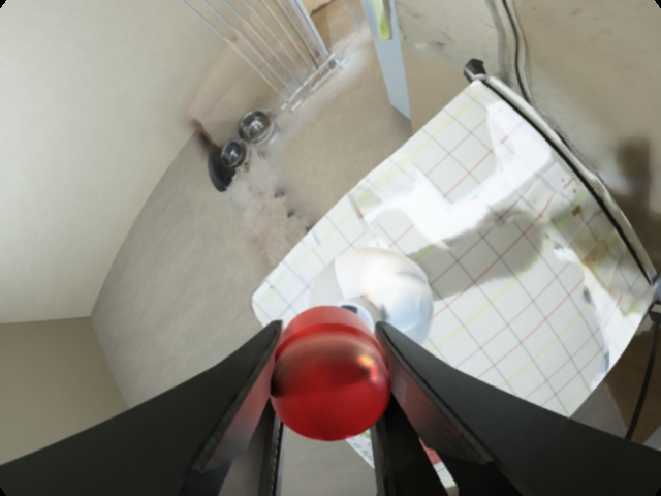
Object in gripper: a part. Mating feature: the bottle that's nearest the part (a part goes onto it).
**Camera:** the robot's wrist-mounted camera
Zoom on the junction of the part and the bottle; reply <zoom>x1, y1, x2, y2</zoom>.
<zoom>140, 230, 380, 470</zoom>
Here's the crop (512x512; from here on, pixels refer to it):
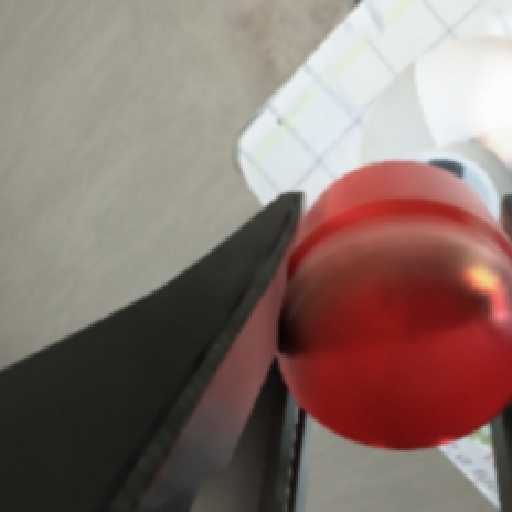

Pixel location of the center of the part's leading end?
[399, 254]

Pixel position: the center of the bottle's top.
[441, 208]

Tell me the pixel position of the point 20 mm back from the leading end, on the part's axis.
[404, 315]

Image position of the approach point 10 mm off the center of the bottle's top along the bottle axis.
[425, 220]

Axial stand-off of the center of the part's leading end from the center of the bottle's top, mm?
31.2 mm

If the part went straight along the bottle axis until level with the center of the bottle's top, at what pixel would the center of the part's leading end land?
[457, 207]

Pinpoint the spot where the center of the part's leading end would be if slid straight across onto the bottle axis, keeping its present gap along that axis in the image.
[379, 254]

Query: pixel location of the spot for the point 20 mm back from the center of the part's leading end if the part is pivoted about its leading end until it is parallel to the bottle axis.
[335, 302]

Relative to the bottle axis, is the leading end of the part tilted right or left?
Left

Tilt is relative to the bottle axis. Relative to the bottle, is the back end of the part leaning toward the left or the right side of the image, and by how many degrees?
Toward the right side, 22 degrees

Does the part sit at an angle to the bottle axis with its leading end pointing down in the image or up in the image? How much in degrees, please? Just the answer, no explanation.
3° up
